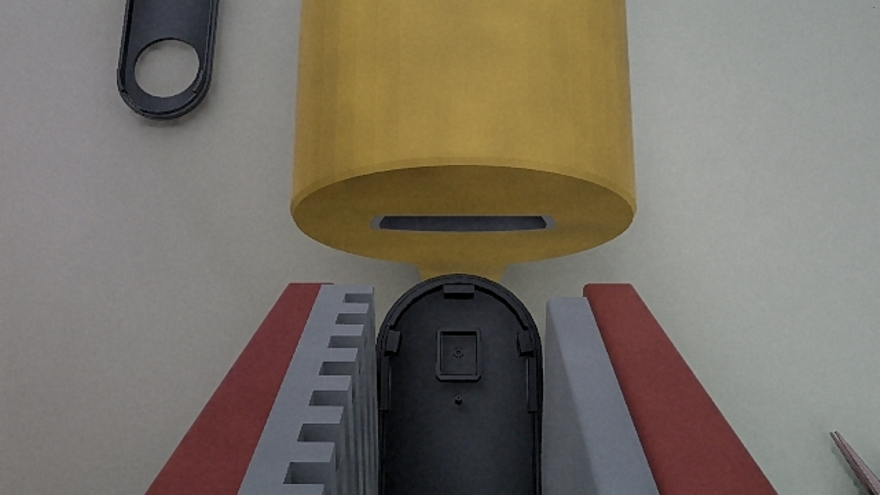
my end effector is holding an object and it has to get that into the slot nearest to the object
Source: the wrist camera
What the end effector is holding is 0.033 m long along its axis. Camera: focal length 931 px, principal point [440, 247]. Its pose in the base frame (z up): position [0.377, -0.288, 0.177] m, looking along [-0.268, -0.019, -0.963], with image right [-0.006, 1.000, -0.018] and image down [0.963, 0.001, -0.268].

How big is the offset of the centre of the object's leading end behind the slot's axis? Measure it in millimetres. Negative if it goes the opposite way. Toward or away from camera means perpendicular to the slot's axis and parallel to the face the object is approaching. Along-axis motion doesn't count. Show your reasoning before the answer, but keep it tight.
Leading end at [458, 273], slot at [462, 224]
Gap along the axis ≈ 5.9 mm
Pushed straight in, it lands at [458, 209]
Its miss has a component of 15.1 px toward the viewer
Scale that way ≈ 3.28 px/mm
Offset = 15.1 / 3.28 = 4.6 mm
So: -4.6
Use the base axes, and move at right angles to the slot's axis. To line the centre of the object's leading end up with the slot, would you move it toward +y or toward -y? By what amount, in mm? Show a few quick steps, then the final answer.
Move to the right ≈ 0.4 mm, along [0.00, 1.00, 0.00]
Move away from the viewer ≈ 4.6 mm, along [0.00, 0.00, -1.00]
y: 0.4 × 1.0 + 4.6 × 0.0 = 0.4 mm
So: +y, 0.4 mm
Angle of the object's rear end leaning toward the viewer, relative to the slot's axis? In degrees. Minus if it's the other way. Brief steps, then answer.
Leading end at [458, 273]
10 mm back along its center line: [458, 388]
If it were straight, that would be at [458, 388]
The difference has a component of 0.4 px toward the viewer
At about 1.45 px/mm, that's 0.4 / 1.45 = 0.3 mm
Its rear end leans asin(0.3 / 10) = 2° that way, so its leading end points away from the viewer
So: 2
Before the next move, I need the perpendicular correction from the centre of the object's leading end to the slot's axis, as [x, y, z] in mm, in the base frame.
[0.0, 0.4, -4.6]
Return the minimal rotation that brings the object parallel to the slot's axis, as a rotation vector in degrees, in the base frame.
[0, 1, 0]
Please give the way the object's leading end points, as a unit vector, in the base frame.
[-1.00, 0.00, -0.02]
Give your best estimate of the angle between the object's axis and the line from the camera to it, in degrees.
75 degrees
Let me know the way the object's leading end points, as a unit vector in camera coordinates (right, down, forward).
[0.01, -0.96, 0.29]
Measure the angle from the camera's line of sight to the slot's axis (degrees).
73 degrees
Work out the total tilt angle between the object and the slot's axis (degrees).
1 degree
